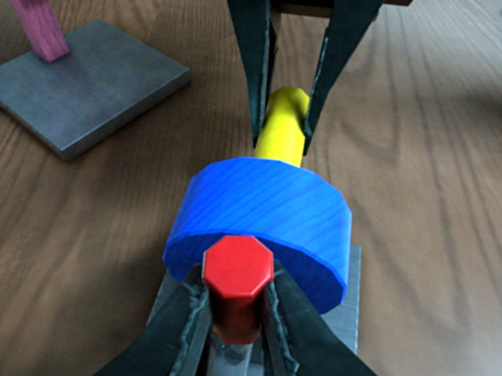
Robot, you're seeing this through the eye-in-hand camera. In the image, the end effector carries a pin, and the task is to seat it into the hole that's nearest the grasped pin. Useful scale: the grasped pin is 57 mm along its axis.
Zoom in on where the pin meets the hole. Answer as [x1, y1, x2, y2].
[190, 276, 290, 376]
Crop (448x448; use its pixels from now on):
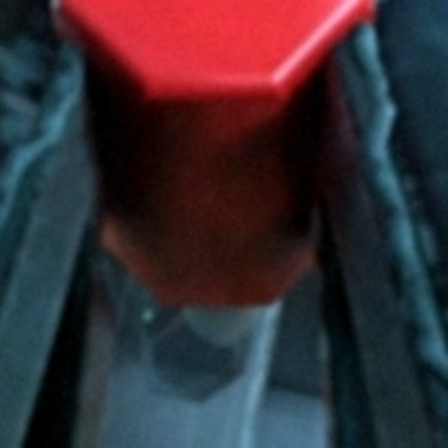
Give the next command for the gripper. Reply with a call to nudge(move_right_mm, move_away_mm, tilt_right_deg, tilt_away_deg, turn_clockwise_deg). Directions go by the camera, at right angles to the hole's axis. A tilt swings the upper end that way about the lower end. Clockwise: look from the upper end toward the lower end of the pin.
nudge(-2.5, 0.5, -1, -2, 0)
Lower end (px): (223, 328)
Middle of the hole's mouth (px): (189, 333)
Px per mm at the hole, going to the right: 13.7
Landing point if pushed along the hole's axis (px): (224, 336)
